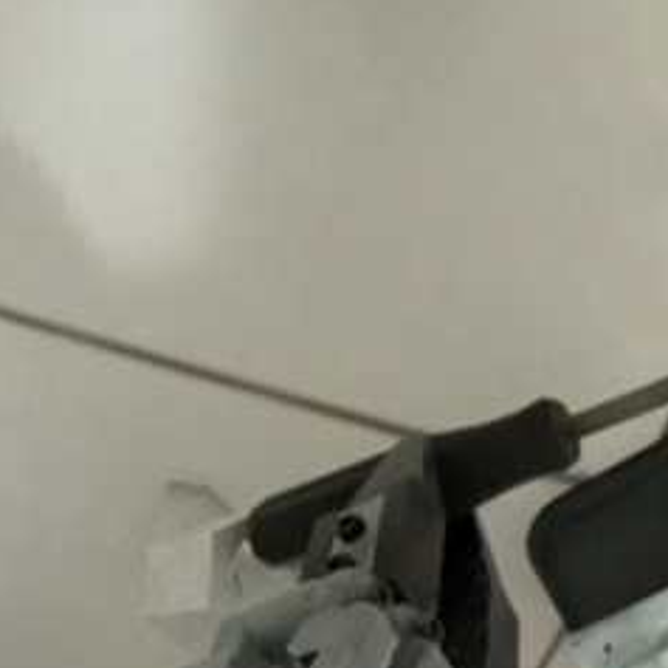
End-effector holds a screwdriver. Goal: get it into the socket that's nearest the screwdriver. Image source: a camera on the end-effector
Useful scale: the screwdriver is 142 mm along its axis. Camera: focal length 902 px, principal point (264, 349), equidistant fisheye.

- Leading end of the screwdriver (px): (265, 537)
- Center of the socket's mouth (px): (262, 579)
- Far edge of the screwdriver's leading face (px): (286, 534)
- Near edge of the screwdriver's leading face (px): (243, 541)
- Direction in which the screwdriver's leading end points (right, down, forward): [-0.73, 0.37, 0.58]
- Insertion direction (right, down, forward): [-0.63, 0.30, 0.71]
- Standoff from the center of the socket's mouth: 0.2 cm
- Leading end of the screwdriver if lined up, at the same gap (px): (268, 577)
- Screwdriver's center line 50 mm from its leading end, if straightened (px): (422, 499)
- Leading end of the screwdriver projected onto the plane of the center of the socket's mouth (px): (259, 539)
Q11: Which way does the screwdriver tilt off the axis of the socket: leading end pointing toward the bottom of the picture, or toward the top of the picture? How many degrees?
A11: Down, 4.4°
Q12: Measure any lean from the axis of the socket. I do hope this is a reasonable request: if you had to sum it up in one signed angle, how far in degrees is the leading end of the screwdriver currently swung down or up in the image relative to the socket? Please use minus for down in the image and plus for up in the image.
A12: -4.4°
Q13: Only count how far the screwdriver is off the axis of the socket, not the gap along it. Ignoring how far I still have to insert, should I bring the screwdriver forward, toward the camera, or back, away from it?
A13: I should bring it forward.
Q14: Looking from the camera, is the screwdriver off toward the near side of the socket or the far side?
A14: Far side
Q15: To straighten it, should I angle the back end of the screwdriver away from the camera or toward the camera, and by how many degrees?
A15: Toward the camera, 9.3 degrees
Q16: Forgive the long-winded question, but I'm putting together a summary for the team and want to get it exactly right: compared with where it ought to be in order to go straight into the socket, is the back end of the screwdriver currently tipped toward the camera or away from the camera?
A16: Away
